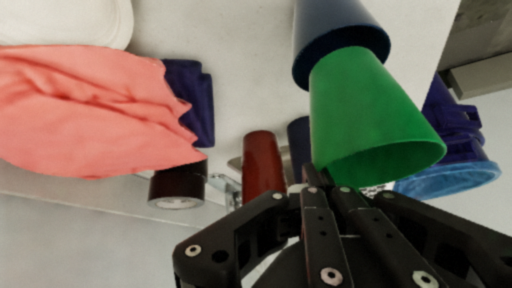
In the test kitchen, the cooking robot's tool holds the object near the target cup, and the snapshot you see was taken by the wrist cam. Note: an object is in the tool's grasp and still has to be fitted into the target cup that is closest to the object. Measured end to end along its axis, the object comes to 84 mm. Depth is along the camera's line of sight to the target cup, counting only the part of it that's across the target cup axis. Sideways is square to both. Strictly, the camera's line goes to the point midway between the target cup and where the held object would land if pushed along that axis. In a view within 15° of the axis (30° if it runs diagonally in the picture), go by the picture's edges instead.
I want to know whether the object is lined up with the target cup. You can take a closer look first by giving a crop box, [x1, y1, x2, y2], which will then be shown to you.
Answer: [200, 0, 470, 270]
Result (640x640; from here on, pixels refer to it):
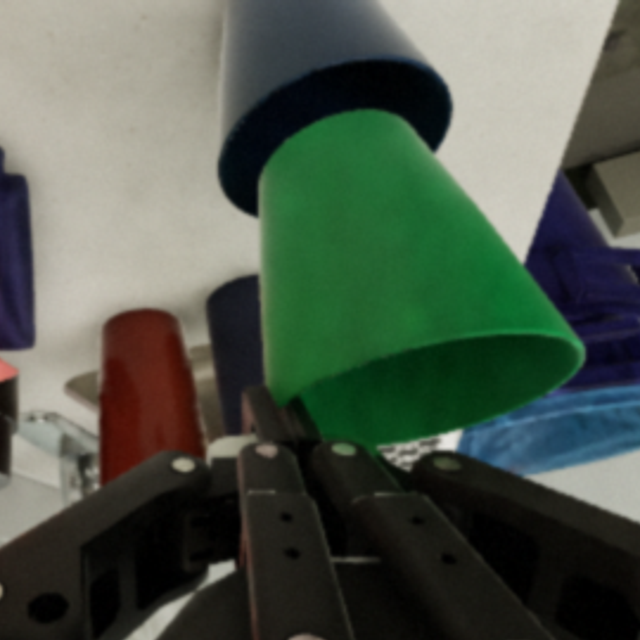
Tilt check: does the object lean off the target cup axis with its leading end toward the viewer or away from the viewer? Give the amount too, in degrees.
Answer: 0 degrees
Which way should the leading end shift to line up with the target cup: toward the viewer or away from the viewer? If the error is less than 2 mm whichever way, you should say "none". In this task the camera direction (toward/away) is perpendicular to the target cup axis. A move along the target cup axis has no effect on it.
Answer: Away
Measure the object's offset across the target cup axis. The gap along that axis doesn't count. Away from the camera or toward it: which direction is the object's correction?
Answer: Away from the camera.
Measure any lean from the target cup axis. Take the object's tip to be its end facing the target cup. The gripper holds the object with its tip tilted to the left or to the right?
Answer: The tip is tilted to the left.
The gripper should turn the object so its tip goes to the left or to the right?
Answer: So the tip goes to the right.
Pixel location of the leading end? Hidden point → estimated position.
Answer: [334, 171]
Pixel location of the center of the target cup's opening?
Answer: [330, 153]
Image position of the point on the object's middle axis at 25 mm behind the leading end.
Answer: [355, 230]
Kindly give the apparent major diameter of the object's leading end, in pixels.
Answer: 169
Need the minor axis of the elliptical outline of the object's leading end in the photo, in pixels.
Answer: 98
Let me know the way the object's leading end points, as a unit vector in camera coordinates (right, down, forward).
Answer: [-0.10, -0.88, 0.47]
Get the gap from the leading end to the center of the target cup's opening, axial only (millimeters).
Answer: 14.3
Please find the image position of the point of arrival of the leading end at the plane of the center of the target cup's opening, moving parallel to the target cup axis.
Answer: [324, 140]
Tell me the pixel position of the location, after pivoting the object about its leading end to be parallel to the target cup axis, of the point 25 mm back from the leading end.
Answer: [352, 232]
